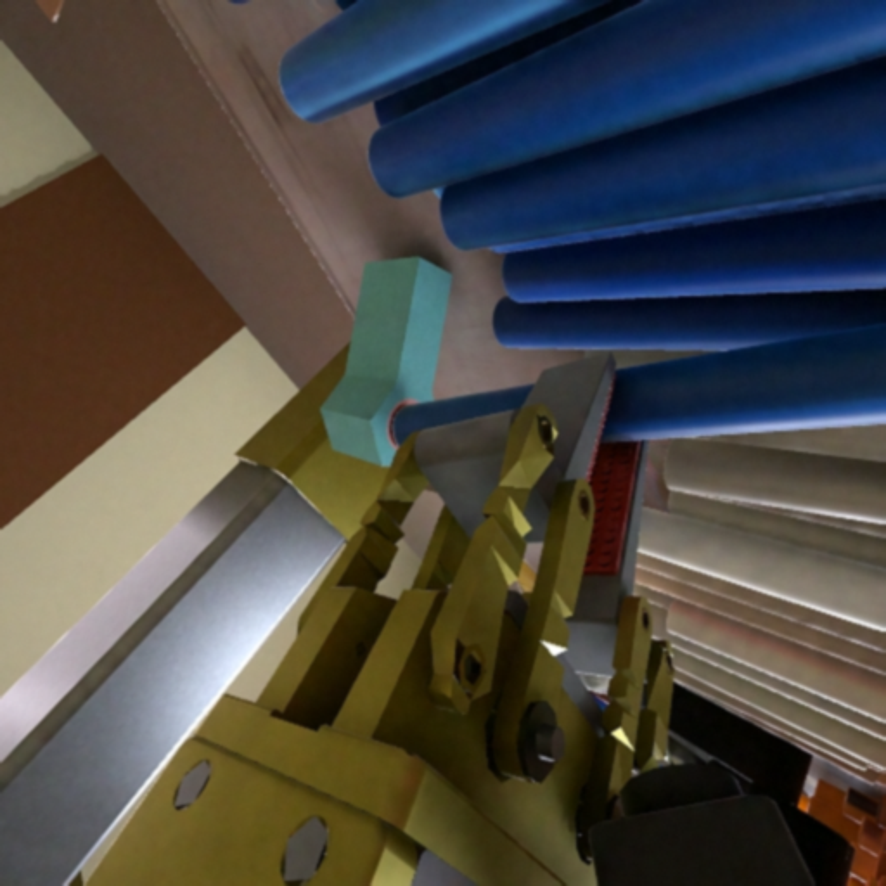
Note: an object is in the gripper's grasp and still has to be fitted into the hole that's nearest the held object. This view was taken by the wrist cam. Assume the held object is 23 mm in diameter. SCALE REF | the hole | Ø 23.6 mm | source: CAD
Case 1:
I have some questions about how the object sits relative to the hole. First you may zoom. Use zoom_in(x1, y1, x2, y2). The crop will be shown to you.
zoom_in(310, 330, 490, 510)
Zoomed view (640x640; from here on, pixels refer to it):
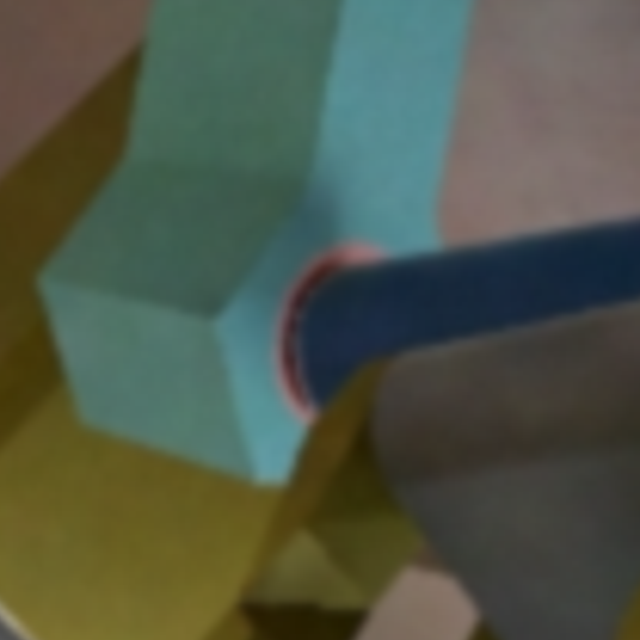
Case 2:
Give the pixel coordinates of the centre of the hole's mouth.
[348, 338]
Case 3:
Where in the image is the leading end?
[357, 353]
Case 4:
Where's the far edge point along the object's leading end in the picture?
[420, 367]
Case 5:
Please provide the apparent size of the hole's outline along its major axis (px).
173 px
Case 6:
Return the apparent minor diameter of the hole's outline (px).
125 px
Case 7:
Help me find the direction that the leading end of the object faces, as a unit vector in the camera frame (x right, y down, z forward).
[-0.72, 0.06, 0.69]
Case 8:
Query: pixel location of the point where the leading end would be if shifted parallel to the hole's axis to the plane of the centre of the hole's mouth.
[307, 342]
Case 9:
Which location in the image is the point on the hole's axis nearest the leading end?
[398, 350]
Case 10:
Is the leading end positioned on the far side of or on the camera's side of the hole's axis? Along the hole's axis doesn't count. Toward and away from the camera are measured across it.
camera's side
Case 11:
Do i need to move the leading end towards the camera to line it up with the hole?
no
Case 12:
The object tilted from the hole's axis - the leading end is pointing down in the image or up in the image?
down
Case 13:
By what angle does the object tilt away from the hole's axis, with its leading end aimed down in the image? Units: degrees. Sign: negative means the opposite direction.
13
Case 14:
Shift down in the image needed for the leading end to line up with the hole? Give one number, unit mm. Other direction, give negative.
-1.7
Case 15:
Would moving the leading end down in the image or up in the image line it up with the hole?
up
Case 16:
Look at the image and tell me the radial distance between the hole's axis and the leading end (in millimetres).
7.5 mm
